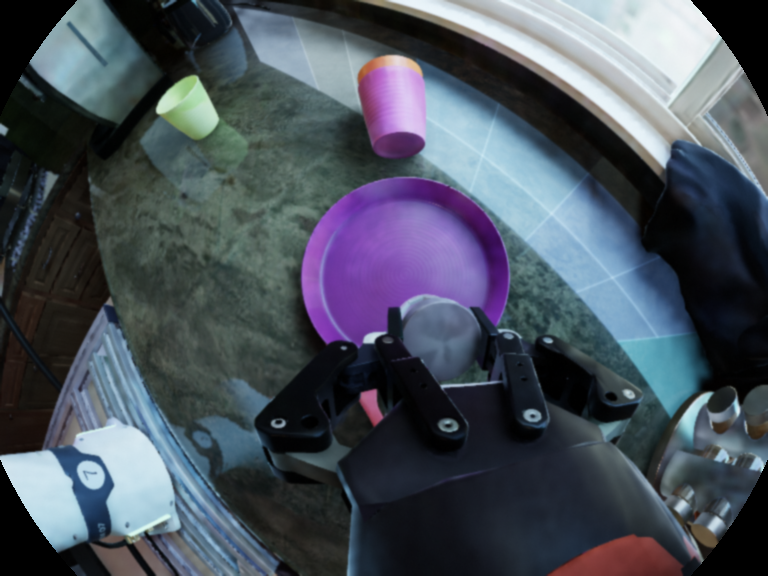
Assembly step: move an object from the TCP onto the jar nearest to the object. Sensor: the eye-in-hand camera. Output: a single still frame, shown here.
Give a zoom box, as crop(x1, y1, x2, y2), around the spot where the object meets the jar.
crop(330, 270, 480, 420)
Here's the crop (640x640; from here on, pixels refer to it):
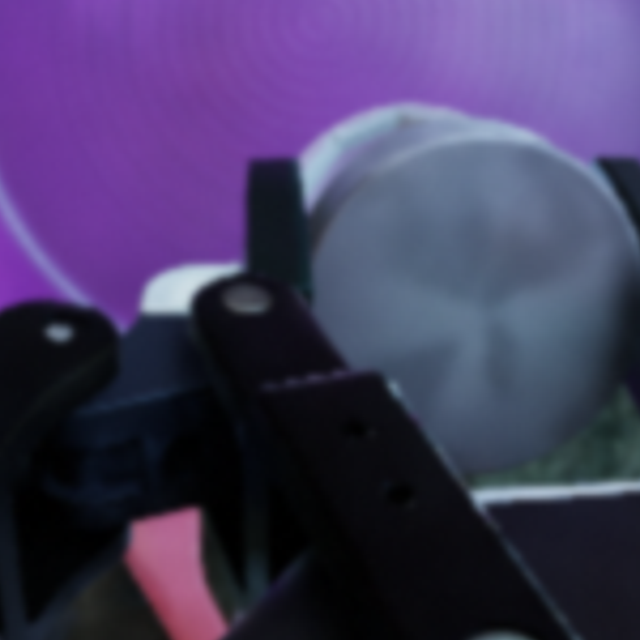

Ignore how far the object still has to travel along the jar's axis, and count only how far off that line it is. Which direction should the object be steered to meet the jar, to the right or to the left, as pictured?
It should be steered to the left.

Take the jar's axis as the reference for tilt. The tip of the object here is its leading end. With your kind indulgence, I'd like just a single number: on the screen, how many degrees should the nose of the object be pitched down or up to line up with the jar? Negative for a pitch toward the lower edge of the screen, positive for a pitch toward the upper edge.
-17°

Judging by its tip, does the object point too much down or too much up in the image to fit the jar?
up

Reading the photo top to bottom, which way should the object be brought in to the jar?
Toward the top

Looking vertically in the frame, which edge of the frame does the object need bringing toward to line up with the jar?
The top edge

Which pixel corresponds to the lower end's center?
(456, 281)

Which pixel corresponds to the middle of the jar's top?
(417, 239)

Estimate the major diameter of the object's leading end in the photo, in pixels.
328 px

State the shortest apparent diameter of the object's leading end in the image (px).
308 px

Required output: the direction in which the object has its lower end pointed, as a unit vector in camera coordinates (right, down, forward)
[0.00, -0.09, 1.00]

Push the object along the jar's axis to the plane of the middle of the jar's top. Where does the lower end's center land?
(451, 283)
